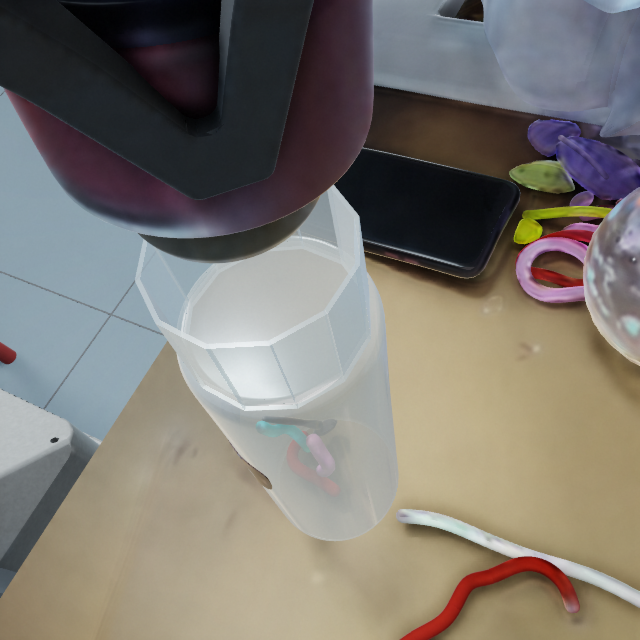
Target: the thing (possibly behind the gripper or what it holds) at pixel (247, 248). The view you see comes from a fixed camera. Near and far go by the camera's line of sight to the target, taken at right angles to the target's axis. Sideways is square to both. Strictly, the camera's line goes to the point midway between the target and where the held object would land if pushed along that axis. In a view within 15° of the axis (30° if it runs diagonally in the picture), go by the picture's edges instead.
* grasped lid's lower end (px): (226, 190)
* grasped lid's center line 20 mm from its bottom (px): (209, 124)
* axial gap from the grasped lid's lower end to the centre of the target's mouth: 19.5 mm
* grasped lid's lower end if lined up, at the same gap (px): (227, 198)
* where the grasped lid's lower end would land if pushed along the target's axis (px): (246, 240)
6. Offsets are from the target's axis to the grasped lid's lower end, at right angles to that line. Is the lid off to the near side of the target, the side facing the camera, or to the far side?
far
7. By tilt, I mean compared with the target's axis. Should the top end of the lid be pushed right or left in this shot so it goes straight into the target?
Left.
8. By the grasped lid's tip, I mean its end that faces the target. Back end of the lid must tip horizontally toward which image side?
Left
